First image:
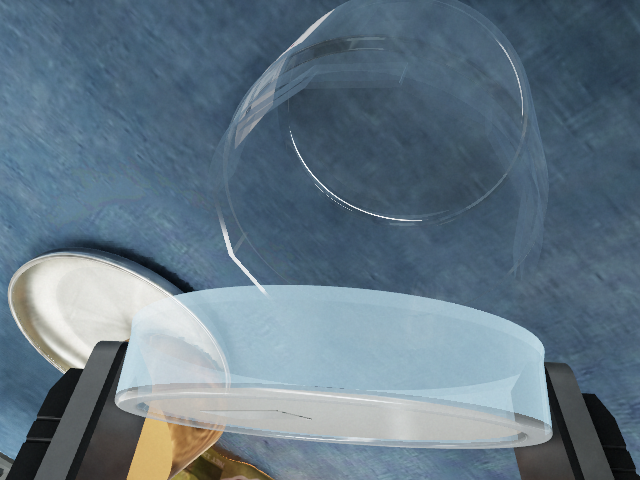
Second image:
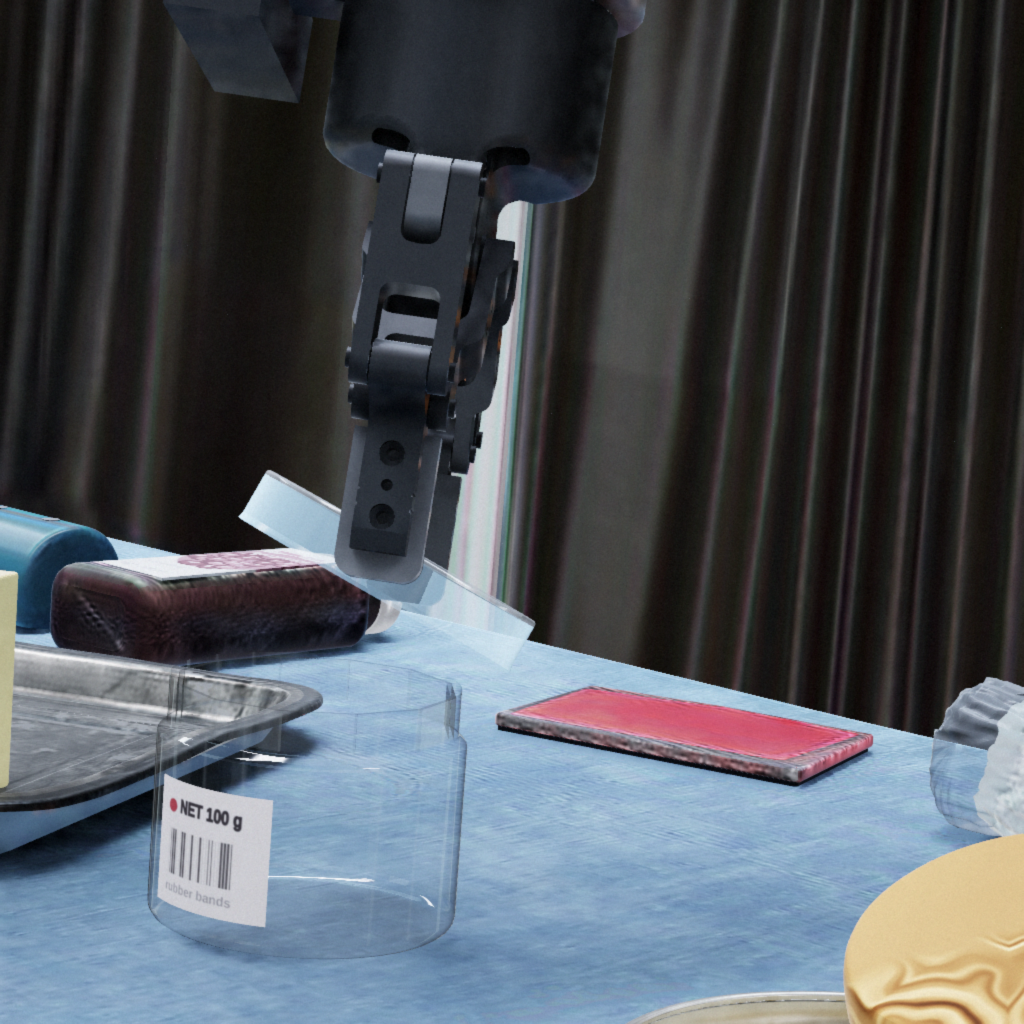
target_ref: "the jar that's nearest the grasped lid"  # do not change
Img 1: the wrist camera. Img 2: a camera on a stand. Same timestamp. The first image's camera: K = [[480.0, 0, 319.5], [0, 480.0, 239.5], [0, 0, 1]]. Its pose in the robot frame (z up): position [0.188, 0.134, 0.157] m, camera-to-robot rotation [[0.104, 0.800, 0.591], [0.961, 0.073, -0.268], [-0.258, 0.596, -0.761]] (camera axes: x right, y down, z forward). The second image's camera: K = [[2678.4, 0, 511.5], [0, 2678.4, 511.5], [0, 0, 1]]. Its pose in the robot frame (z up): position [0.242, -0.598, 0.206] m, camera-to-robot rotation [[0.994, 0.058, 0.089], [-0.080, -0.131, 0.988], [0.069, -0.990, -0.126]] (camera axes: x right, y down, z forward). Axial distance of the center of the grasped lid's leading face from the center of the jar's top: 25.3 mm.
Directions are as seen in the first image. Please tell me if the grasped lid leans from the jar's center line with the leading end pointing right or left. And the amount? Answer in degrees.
Left, 14°
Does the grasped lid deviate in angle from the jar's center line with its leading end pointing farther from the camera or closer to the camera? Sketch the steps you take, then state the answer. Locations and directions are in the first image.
If it were straight, the grasped lid would be seen about 53° from end-on
It's seen about 77° from end-on
Its back end leans 77 - 53 = 24° farther from the camera, so its leading end points closer to the camera
Answer: Closer
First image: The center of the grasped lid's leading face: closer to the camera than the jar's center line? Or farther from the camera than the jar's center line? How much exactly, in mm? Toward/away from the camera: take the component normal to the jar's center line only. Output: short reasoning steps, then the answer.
The first image: leading end at (333,355), jar at (360,236)
The second image: leading end at (374,594), jar at (317,683)
Let g be the gap along the axis, d the offset away from the first image's camera, and s the offset to the right in the first image
s ≈ 2.3 mm
In the first image it looks 26.4 mm out along the axis: 0.62 g + 0.78 d - 0.01 s = 26.4
In the second image it looks 24.5 mm out along the axis: 0.98 g - 0.05 d + 0.19 s = 24.5
Solving: g = 25.3 mm, d = 13.8 mm
Answer: Farther, 13.8 mm
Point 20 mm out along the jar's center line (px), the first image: (341,293)
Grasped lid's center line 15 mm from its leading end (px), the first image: (328,429)
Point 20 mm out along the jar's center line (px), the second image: (321,609)
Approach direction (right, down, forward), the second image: [-0.07, 0.99, 0.13]
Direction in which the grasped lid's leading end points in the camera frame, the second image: [-0.50, 0.87, -0.04]
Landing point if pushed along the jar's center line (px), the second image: (368,687)
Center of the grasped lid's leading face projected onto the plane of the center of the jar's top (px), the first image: (356,278)
